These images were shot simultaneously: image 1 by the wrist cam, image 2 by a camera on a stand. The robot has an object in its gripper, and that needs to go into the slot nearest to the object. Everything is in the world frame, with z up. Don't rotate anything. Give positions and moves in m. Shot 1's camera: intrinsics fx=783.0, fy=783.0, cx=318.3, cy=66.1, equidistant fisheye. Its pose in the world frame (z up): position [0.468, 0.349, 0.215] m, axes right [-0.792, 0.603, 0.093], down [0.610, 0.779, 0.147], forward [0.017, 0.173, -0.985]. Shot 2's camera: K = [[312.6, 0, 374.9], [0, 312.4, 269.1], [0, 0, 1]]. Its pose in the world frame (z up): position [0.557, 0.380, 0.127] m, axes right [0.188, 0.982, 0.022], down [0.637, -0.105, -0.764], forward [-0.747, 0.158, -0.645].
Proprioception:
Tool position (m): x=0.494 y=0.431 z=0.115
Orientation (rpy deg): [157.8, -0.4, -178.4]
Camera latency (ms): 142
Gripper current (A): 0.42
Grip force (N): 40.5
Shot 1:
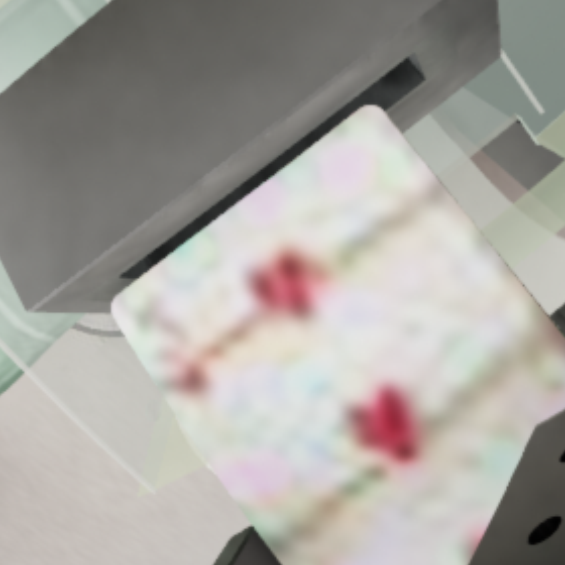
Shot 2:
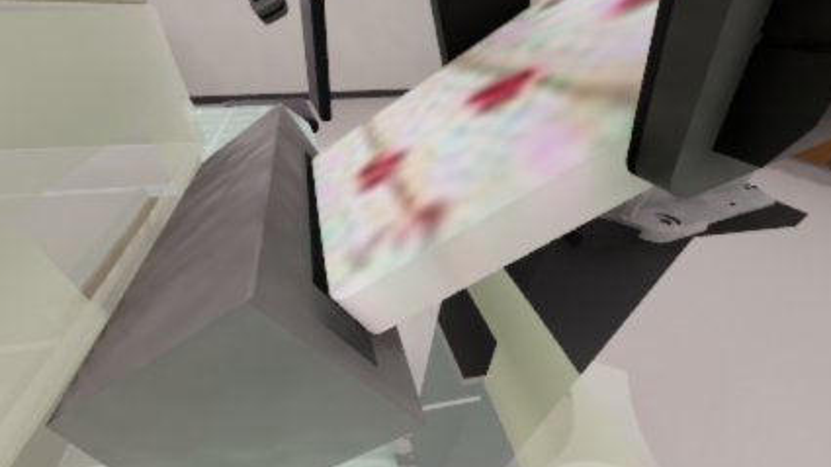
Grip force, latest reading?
40.5 N
